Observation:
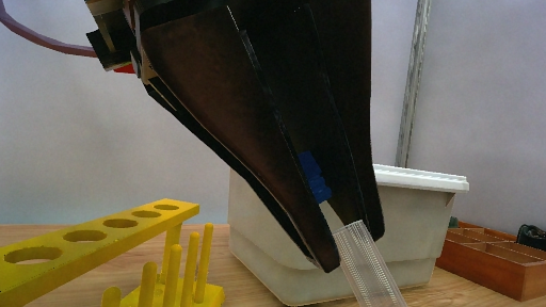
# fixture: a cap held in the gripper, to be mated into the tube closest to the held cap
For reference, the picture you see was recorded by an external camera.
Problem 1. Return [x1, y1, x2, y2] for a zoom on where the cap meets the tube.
[290, 150, 400, 260]
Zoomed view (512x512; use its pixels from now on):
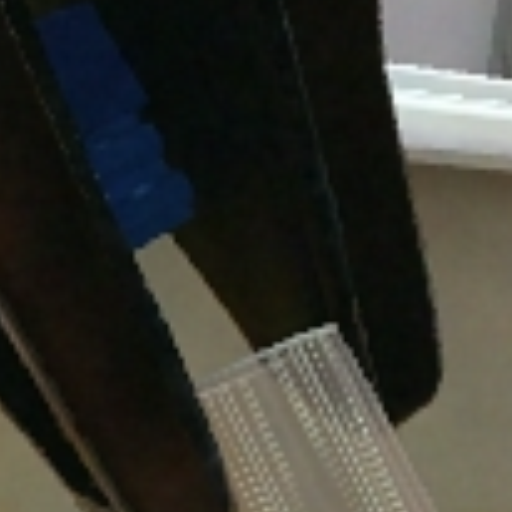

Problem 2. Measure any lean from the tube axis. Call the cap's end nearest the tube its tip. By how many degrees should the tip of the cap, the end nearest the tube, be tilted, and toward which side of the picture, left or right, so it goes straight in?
6° to the left

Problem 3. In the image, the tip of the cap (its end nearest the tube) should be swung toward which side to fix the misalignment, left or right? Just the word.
left

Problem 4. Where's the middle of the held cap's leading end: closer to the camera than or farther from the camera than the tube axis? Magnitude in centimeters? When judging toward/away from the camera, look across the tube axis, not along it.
Unclear from this view: somewhere between 0.5 cm closer and 1.1 cm farther. I'd look again from closer, or from another side.

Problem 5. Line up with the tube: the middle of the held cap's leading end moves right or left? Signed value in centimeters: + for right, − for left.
+0.4

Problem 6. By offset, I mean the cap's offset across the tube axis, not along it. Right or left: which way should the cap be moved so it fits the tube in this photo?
right

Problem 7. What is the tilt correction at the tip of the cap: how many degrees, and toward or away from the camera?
12° toward the camera

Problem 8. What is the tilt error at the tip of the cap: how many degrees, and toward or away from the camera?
12° away from the camera

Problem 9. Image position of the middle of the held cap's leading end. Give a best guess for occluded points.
(138, 247)

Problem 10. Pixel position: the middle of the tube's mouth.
(254, 363)

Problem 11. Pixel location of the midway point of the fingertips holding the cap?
(185, 404)

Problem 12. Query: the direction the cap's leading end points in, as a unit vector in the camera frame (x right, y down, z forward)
[0.51, 0.84, -0.19]

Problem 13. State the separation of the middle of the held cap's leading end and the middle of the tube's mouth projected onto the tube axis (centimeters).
1.1 cm

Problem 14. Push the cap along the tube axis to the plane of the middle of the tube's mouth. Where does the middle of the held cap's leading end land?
(206, 388)

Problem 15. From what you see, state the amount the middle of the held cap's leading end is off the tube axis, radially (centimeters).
0.4 cm
